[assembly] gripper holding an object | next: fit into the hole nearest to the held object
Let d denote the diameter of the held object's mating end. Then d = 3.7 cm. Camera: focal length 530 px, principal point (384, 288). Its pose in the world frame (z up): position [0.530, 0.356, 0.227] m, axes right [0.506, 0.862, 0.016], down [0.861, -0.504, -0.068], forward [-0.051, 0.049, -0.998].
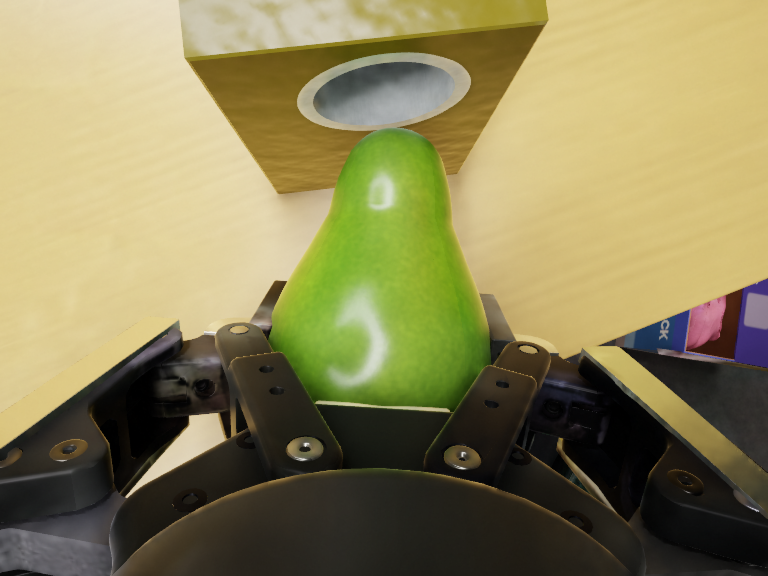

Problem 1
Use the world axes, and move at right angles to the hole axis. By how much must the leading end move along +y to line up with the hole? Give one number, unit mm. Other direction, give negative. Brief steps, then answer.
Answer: Move right ≈ -2.8 mm, along [0.39, 0.92, 0.08]
Move farther from the camera ≈ -16.2 mm, along [0.03, 0.07, -1.00]
y: -2.8 × 0.92 + -16.2 × 0.07 = -3.7 mm
Final answer: -3.7
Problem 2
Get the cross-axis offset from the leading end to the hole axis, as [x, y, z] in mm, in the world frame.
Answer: [-1.6, -3.8, 15.9]
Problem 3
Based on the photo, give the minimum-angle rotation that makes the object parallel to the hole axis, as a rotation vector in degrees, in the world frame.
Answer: [-1, -3, 12]
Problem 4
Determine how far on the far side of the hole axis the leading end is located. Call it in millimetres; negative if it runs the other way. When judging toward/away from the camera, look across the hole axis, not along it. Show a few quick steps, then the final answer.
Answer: Leading end at (398, 131), hole at (383, 97)
Gap along the axis ≈ 4.2 mm
Pushed straight in, it lands at (396, 118)
Its miss has a component of 22.3 px farther from the camera
Scale that way ≈ 1.38 px/mm
Offset = 22.3 / 1.38 = 16.2 mm
Final answer: +16.2
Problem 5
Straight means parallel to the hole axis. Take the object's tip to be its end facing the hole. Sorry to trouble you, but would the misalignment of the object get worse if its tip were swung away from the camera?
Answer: No
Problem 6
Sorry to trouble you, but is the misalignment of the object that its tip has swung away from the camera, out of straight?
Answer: No
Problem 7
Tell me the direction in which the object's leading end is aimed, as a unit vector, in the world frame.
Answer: [-0.81, 0.58, 0.06]
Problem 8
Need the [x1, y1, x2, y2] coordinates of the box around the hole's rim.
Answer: [313, 61, 454, 125]
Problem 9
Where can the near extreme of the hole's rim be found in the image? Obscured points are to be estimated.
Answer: (378, 63)
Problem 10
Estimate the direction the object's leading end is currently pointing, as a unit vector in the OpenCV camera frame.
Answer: [0.09, -1.00, 0.01]
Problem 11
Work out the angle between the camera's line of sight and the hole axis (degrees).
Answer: 67
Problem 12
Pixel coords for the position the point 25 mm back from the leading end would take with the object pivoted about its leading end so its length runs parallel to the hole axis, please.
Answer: (408, 212)
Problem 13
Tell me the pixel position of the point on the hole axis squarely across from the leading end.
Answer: (385, 112)
